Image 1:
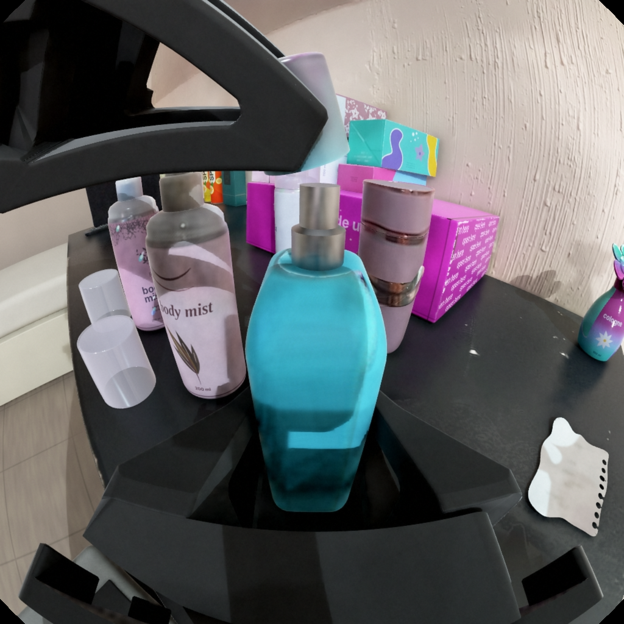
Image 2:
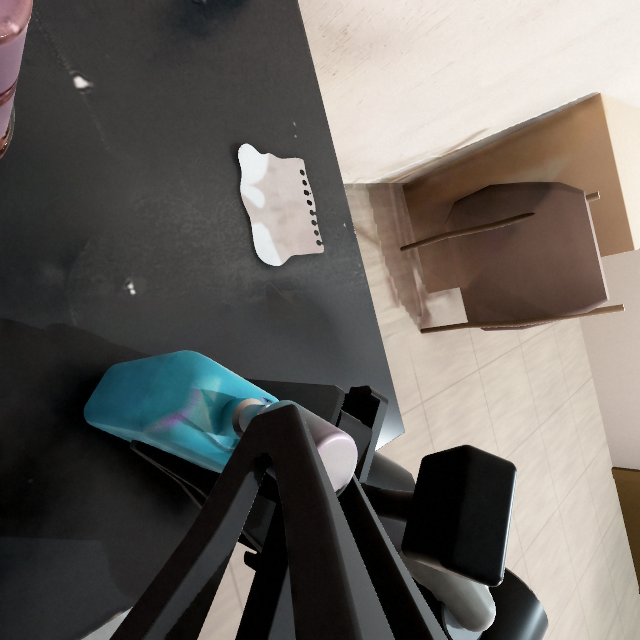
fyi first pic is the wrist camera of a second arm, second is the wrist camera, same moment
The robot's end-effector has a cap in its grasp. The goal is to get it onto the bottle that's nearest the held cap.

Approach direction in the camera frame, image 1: [-0.02, 0.85, 0.52]
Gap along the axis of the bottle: 0.0066 m

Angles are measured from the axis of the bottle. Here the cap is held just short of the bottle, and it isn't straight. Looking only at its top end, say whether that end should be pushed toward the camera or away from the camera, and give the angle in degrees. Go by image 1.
Away from the camera, 13°

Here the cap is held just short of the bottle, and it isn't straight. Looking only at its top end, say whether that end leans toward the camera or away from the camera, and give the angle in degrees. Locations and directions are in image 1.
Toward the camera, 13°
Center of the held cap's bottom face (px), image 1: (306, 158)
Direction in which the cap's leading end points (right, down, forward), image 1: [0.26, 0.69, 0.67]
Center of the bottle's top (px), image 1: (319, 184)

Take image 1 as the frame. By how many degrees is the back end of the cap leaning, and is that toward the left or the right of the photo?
16°, toward the left.

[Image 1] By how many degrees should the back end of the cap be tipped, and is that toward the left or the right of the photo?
16°, toward the right.
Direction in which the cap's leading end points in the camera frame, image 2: [-0.65, -0.22, 0.73]

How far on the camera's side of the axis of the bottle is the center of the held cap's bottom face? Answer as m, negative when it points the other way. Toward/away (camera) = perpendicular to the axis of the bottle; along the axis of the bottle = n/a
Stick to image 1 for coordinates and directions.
0.0006
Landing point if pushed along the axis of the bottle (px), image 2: (266, 431)
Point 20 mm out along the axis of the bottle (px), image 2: (307, 424)
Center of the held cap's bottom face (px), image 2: (277, 433)
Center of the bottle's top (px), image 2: (268, 420)

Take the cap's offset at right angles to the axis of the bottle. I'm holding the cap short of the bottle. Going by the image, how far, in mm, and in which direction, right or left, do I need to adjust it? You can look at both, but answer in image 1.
3.4 mm, right

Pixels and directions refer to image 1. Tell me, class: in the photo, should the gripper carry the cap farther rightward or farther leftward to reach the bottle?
It should carry it farther rightward.
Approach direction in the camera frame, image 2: [-0.64, 0.13, 0.76]
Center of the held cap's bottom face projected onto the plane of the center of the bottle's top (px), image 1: (305, 184)
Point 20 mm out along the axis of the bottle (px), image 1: (321, 105)
